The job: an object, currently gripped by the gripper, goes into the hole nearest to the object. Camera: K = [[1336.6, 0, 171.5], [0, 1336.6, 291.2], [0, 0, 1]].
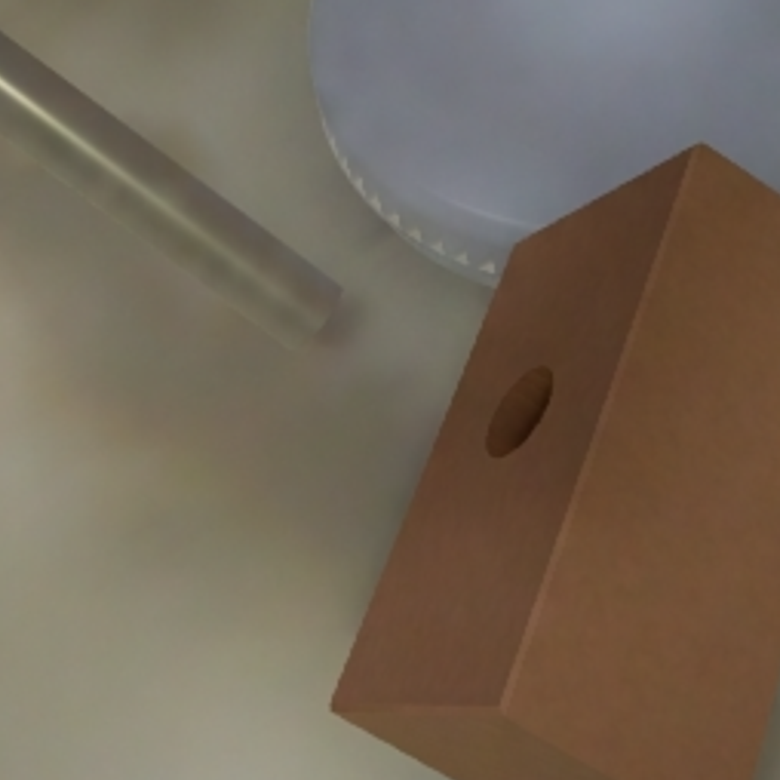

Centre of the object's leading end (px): (317, 318)
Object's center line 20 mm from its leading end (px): (158, 200)
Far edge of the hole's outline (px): (500, 401)
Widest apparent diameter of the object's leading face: 81 px
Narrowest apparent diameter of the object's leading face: 17 px
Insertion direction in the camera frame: [0.85, 0.51, 0.15]
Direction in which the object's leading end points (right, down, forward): [0.80, 0.59, 0.10]
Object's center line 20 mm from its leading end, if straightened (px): (149, 216)

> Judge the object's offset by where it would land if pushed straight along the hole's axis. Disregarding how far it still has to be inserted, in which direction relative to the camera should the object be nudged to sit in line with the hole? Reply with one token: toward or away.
away

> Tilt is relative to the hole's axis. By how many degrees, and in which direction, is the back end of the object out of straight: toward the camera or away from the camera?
2.7°, away from the camera

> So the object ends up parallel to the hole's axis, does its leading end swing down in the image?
No

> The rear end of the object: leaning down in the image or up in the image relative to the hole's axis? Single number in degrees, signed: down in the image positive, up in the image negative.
-5.1
